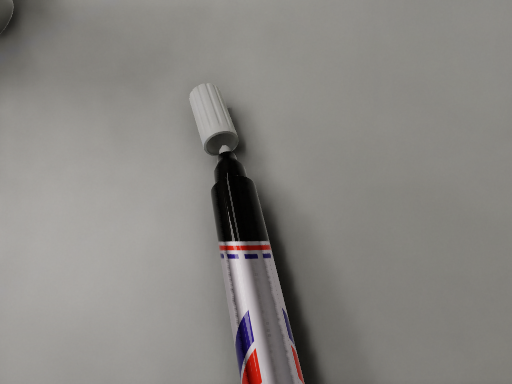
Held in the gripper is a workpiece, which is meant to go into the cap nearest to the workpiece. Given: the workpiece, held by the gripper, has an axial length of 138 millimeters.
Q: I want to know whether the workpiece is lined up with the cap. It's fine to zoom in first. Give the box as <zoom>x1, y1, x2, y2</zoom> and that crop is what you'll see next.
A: <zoom>160, 110, 270, 220</zoom>
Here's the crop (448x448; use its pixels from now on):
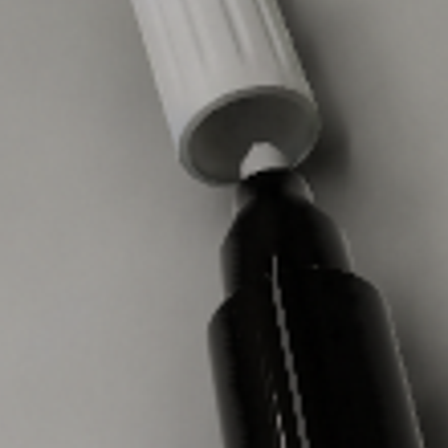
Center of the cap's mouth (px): x=250, y=140
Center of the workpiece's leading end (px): x=261, y=146
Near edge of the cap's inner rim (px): x=236, y=99
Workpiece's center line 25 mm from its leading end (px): x=305, y=364
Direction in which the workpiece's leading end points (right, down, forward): [-0.19, -0.76, 0.62]
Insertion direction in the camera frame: [-0.29, -0.78, 0.56]
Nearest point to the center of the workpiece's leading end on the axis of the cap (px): x=259, y=167
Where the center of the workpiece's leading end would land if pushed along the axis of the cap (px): x=251, y=119
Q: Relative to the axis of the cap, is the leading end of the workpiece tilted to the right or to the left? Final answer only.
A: Right
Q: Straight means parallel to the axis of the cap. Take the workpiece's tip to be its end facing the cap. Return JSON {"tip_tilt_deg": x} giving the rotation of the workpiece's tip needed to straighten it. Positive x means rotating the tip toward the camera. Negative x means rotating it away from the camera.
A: {"tip_tilt_deg": 4.5}
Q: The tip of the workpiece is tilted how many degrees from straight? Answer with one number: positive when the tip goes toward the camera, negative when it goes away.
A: -4.5°
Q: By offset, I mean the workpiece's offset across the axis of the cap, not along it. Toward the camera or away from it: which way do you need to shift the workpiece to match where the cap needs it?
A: Away
